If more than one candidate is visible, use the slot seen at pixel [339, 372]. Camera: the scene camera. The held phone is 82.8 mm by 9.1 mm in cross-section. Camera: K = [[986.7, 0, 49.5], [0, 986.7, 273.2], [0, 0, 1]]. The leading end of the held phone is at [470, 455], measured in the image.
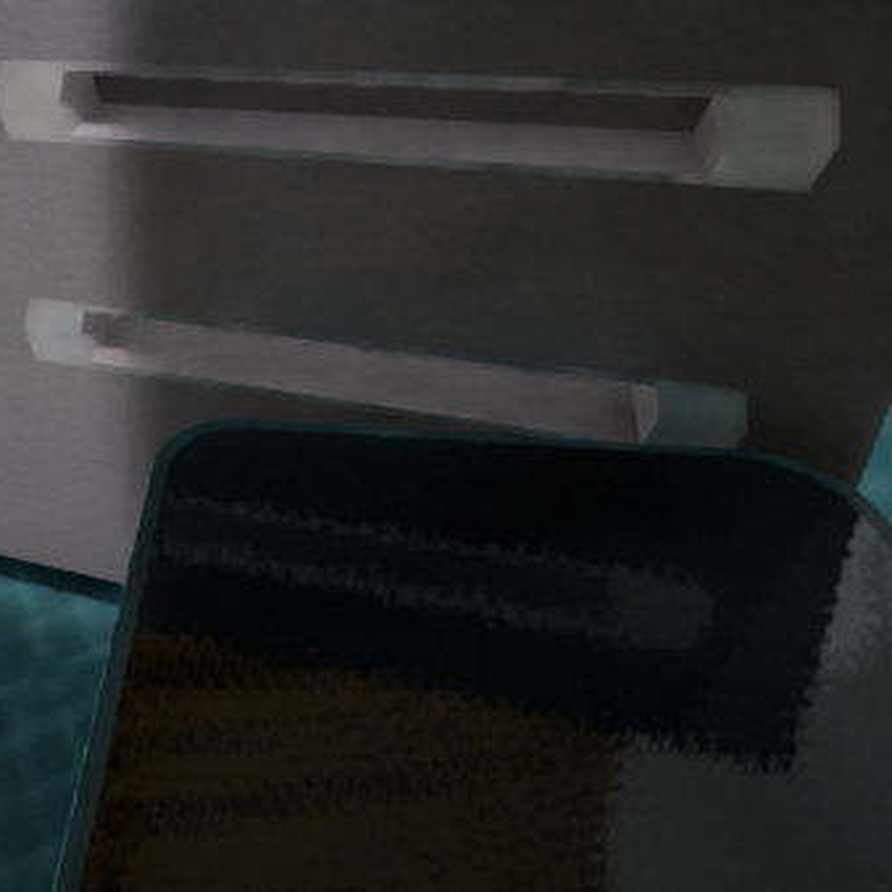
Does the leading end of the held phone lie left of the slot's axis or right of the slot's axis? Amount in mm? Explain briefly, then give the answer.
Leading end at [470, 455], slot at [339, 372]
Gap along the axis ≈ 14.6 mm
Pushed straight in, it lands at [473, 391]
Its miss has a component of 135.8 px right
Scale that way ≈ 7.24 px/mm
Offset = 135.8 / 7.24 = 18.8 mm
Answer: 18.8 mm right
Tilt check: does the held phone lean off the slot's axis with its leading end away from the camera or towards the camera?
away
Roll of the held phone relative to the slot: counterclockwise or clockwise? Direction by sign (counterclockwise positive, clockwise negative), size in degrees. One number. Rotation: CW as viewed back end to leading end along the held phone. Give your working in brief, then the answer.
Across its leading end, its midline runs from [202, 438] to [775, 475]
Matched to the slot, that would run from [202, 435] to [774, 479]
So it's rolled about 1° counterclockwise
Answer: 1
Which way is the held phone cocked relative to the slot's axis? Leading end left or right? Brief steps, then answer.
Leading end at [470, 455]
50 mm back along its center line: [547, 797]
If it were straight, that would be at [450, 797]
The difference has a component of 95.4 px right
At about 12.56 px/mm, that's 95.4 / 12.56 = 7.6 mm
Its back end leans asin(7.6 / 50) = 9° that way, so its leading end points left
Answer: left
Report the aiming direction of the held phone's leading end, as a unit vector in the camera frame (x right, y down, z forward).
[0.23, -0.44, 0.87]
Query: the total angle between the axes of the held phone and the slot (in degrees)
9
